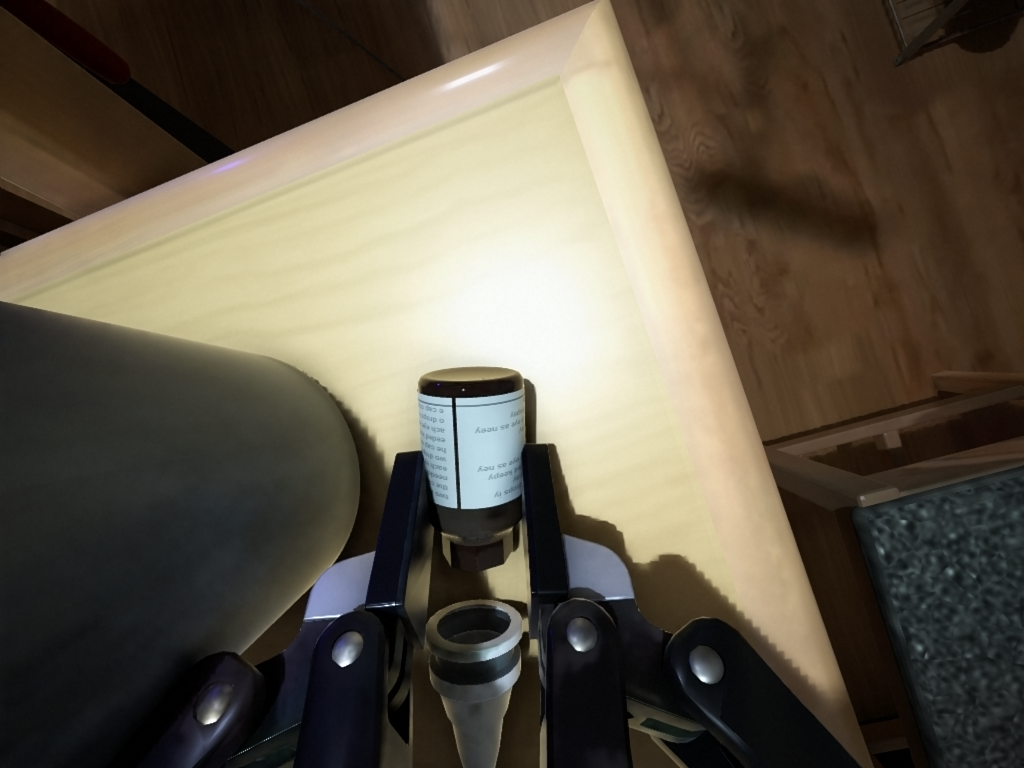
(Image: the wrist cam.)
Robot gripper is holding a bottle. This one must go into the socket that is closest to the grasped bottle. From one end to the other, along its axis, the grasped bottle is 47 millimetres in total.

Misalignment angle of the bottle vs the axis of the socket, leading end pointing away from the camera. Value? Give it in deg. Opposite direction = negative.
11

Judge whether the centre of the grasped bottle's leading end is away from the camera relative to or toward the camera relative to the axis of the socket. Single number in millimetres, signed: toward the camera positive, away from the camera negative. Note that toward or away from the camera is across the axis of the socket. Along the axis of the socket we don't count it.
-2.7

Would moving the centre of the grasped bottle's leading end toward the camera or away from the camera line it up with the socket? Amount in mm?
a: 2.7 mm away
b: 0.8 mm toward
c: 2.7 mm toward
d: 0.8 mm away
c
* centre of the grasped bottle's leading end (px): (478, 551)
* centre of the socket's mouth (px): (474, 622)
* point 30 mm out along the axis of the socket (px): (469, 504)
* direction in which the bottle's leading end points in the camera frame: [0.03, 0.98, 0.18]
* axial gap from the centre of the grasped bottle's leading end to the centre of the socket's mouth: 17.0 mm
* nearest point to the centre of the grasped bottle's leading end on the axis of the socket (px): (471, 555)
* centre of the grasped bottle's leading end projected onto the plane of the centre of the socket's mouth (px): (480, 616)
